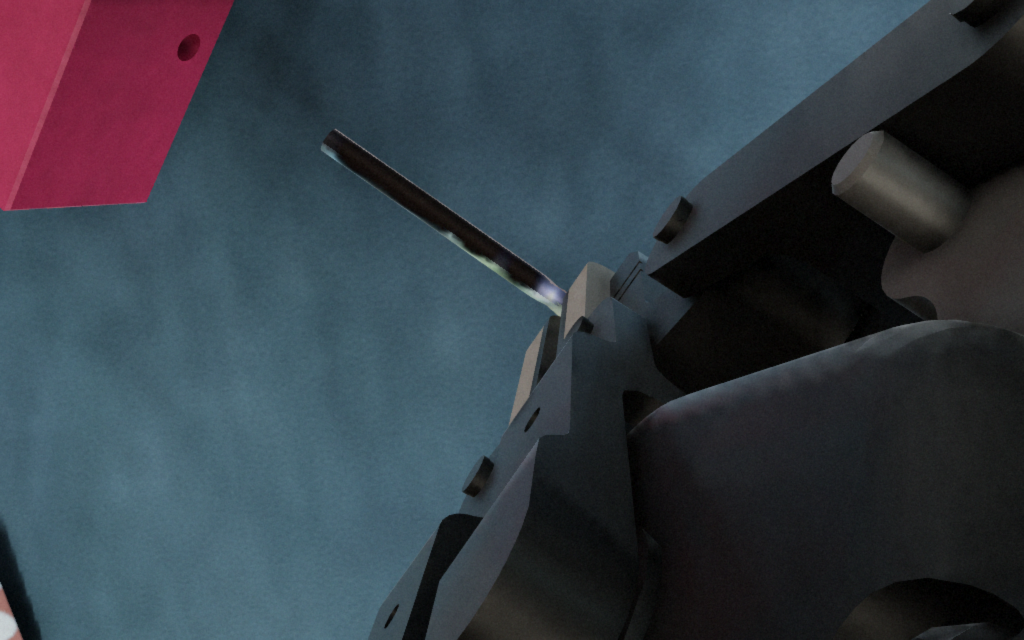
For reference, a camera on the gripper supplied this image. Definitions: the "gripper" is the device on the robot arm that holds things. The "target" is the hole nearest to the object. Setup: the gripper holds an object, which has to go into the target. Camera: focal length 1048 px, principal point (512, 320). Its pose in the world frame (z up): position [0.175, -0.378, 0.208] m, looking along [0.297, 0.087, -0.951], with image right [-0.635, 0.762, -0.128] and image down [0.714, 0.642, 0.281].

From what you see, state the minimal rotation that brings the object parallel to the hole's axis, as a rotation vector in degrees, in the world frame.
[11, 1, 3]
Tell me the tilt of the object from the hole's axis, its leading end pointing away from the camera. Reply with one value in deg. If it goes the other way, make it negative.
-11
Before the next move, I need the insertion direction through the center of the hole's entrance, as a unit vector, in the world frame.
[0.17, -0.94, -0.28]
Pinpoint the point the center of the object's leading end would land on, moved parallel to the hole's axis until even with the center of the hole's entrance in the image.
(202, 51)
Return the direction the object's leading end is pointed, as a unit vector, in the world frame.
[0.12, -0.99, -0.10]
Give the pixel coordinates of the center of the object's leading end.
(328, 139)
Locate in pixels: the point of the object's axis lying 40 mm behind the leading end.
(537, 285)
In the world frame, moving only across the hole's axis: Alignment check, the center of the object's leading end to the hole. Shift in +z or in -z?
+z
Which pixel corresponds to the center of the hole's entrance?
(188, 47)
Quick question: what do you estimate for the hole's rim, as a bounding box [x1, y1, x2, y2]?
[177, 33, 200, 61]
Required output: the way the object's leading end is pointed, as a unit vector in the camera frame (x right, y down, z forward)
[-0.82, -0.57, 0.04]
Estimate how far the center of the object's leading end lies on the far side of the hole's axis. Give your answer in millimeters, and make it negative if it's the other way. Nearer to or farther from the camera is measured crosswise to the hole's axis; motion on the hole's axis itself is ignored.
3
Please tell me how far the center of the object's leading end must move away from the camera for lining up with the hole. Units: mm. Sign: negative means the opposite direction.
-3
